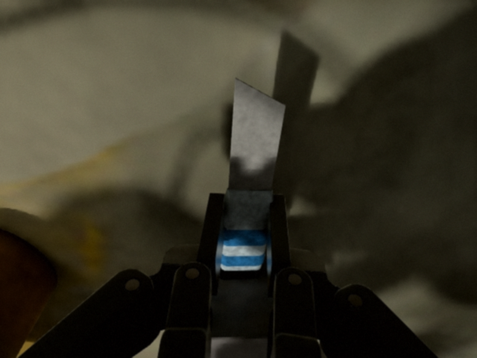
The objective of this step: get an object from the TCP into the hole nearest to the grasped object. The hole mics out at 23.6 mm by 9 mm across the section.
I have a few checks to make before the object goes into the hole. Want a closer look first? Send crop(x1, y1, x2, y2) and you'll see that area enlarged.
crop(130, 130, 320, 320)
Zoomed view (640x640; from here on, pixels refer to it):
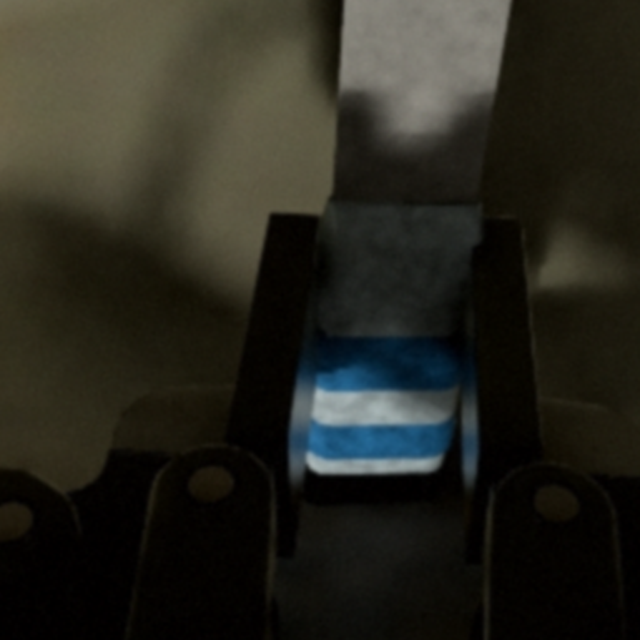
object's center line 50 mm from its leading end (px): [402, 218]
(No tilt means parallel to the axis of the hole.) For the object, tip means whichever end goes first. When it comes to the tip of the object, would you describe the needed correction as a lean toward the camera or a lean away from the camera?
Toward
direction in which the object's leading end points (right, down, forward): [-0.07, 0.78, 0.62]
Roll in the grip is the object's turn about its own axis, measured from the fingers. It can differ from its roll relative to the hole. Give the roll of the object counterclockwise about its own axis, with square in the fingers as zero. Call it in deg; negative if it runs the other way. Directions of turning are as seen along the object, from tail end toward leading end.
7
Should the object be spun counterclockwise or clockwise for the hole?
Clockwise
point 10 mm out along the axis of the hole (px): [367, 438]
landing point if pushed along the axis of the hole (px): [376, 481]
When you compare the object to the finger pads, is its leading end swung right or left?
left
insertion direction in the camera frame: [0.10, 0.79, 0.60]
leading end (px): [373, 463]
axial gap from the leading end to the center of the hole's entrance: 4.4 mm
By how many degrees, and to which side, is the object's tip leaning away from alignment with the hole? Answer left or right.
10 degrees, left
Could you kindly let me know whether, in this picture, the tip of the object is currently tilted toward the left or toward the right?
The tip is tilted toward the left.
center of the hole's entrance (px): [373, 479]
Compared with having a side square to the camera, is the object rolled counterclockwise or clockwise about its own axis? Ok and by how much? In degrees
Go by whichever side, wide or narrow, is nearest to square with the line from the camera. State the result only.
counterclockwise, 10°
